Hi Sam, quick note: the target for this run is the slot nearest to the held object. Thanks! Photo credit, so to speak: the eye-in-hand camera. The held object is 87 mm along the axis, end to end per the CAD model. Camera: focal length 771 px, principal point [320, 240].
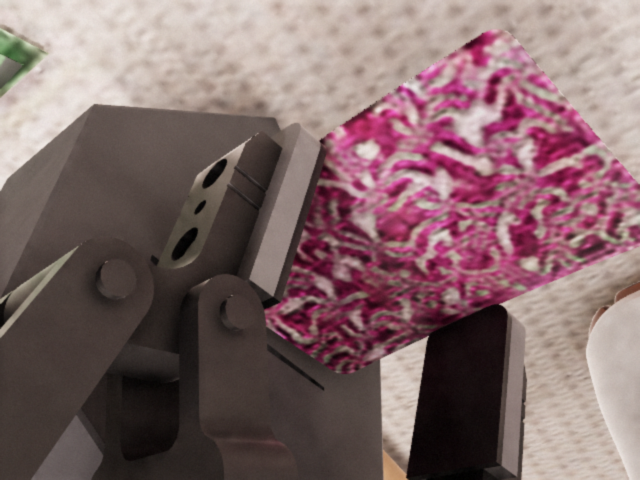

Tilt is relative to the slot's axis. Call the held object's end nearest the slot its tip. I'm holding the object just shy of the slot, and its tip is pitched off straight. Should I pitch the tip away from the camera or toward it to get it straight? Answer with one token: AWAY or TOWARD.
TOWARD
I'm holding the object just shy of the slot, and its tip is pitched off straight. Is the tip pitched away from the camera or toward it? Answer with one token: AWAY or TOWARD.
AWAY
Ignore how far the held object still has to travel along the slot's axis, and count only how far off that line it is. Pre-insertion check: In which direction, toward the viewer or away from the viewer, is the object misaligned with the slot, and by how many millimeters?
Away from the viewer, 3.0 mm
